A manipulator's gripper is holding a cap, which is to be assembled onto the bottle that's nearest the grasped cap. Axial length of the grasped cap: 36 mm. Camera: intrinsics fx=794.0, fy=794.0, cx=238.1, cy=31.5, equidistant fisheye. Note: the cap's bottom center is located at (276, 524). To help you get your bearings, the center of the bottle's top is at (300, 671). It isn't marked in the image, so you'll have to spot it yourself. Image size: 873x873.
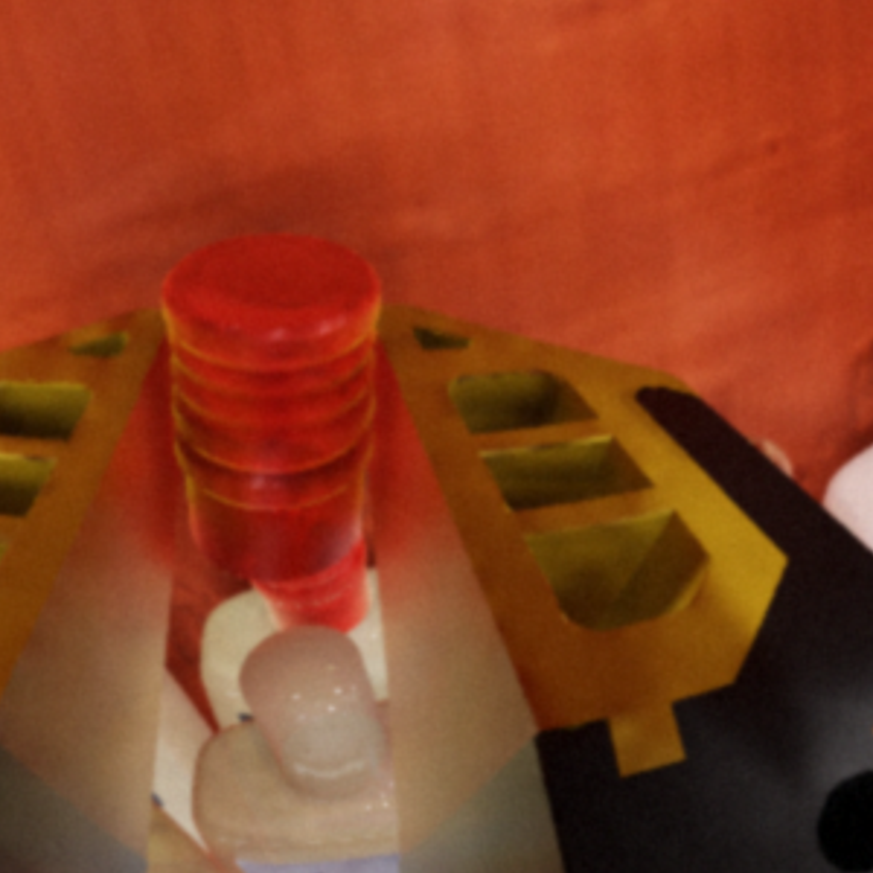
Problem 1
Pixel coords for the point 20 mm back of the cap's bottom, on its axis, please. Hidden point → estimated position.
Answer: (273, 403)
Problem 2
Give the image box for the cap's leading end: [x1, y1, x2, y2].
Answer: [191, 471, 359, 585]
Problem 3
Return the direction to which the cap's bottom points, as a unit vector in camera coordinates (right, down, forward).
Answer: [0.04, 0.98, 0.18]
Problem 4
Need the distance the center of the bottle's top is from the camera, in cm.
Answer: 12.8 cm
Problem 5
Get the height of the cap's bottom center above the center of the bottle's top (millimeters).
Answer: 32 mm
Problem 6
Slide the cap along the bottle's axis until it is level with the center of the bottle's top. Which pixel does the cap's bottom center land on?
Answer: (322, 655)
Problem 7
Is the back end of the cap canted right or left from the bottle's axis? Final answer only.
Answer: right
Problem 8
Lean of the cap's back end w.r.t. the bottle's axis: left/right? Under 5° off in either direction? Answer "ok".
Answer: right
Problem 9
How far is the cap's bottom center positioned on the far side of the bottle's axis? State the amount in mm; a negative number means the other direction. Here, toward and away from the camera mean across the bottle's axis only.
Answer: 2
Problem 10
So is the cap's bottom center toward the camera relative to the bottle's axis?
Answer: no
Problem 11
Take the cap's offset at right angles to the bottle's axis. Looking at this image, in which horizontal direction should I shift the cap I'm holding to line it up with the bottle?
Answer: To the left.
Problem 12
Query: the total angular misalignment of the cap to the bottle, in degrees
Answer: 11.8°
